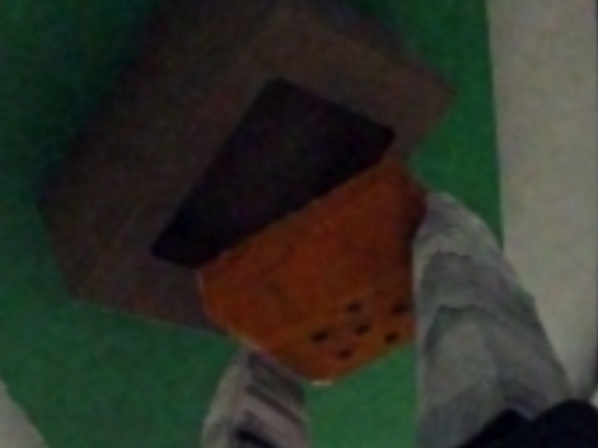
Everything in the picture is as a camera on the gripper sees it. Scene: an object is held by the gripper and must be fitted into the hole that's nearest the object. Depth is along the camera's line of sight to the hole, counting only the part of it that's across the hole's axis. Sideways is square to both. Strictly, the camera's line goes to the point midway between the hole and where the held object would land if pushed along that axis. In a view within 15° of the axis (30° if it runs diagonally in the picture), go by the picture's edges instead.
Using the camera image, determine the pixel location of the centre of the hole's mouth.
[276, 193]

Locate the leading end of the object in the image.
[336, 250]

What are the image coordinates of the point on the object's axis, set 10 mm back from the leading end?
[349, 291]

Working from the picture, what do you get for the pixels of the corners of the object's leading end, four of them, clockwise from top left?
[194, 264], [390, 149], [466, 234], [290, 332]

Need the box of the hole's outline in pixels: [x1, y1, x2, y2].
[144, 73, 400, 292]

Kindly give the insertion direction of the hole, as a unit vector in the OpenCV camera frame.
[-0.39, -0.46, 0.80]

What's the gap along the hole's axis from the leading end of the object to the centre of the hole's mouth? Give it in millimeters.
15.5 mm

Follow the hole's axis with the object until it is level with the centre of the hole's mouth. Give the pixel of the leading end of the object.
[301, 203]

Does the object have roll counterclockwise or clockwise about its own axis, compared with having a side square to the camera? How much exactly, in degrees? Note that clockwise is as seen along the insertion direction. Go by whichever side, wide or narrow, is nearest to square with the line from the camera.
19 degrees counterclockwise

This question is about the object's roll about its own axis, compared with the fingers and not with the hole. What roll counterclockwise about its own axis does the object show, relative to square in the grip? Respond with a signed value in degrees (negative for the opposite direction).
-15

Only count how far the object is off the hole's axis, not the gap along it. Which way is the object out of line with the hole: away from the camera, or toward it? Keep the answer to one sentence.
It is out of line away from the camera.

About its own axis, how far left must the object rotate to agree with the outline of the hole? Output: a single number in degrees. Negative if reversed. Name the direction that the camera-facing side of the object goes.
+17

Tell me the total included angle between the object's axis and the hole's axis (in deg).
15
